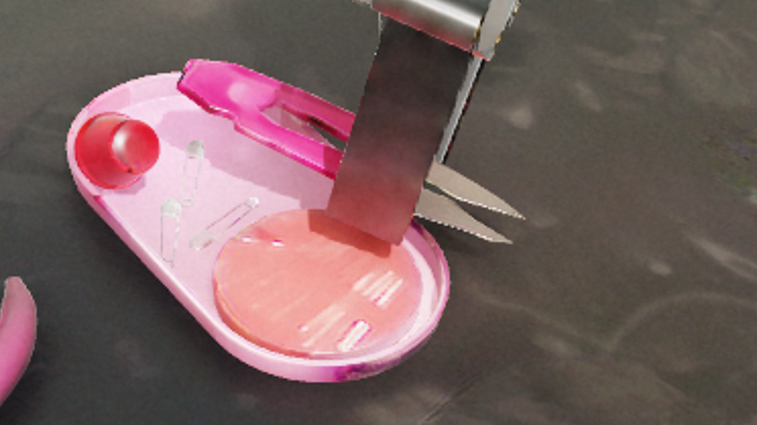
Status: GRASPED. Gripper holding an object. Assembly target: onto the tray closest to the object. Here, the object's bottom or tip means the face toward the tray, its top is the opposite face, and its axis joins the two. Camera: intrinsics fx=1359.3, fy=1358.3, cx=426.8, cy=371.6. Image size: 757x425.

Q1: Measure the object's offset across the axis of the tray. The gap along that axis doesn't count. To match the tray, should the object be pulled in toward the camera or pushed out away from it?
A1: Pulled in
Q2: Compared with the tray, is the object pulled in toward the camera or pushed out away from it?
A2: Pushed out
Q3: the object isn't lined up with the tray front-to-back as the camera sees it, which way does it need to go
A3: forward, toward the camera
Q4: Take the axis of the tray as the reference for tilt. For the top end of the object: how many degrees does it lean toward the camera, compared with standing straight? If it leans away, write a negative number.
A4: +7°
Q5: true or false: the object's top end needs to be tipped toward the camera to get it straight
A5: false
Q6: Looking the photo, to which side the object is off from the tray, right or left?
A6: Right
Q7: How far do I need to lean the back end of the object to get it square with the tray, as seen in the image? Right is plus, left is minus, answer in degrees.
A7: -11°
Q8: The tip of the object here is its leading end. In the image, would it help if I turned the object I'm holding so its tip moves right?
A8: Yes
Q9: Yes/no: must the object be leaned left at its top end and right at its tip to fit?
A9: yes
